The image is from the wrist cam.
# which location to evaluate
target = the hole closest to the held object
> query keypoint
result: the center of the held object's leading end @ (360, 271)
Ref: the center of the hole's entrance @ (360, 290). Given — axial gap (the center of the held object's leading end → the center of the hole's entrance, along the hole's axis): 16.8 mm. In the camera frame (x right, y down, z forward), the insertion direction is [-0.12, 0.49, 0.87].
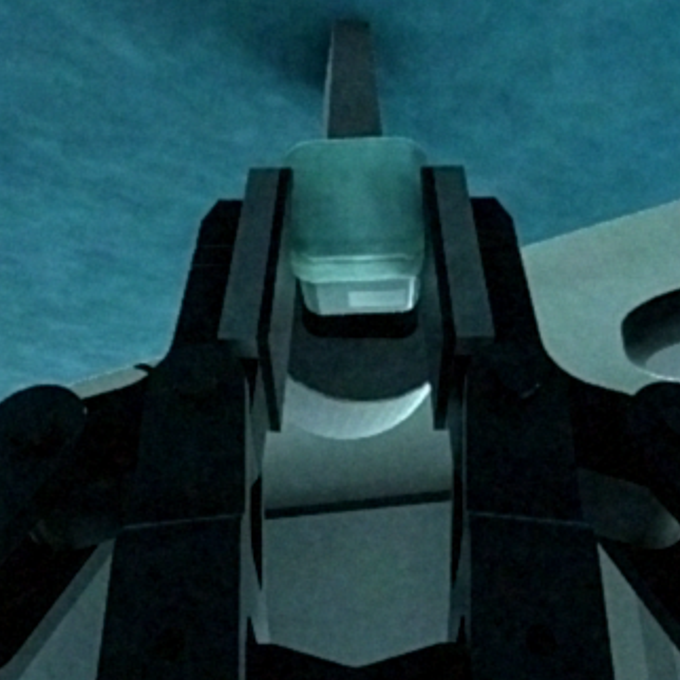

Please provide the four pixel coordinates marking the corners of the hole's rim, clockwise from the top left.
(303, 244), (413, 247), (419, 338), (302, 337)
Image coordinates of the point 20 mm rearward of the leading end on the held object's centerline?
(357, 225)
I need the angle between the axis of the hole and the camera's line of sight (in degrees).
23
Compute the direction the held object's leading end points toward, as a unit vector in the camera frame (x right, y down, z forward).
[0.03, 0.50, 0.87]
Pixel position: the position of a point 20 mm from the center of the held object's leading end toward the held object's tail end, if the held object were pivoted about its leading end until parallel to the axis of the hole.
(374, 226)
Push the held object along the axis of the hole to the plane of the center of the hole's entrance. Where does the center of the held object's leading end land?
(351, 301)
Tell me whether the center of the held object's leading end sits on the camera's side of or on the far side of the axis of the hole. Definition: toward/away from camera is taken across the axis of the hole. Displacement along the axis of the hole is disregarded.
Camera's side
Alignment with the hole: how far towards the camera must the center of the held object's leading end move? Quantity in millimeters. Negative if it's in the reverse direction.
-3.0
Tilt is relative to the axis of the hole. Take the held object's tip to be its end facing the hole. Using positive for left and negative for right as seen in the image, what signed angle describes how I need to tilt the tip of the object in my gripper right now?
8°
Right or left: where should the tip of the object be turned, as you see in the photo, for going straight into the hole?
left
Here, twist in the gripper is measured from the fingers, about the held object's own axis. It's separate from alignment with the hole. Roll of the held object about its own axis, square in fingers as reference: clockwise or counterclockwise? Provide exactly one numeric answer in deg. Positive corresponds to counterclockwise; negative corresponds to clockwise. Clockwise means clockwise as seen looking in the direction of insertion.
2
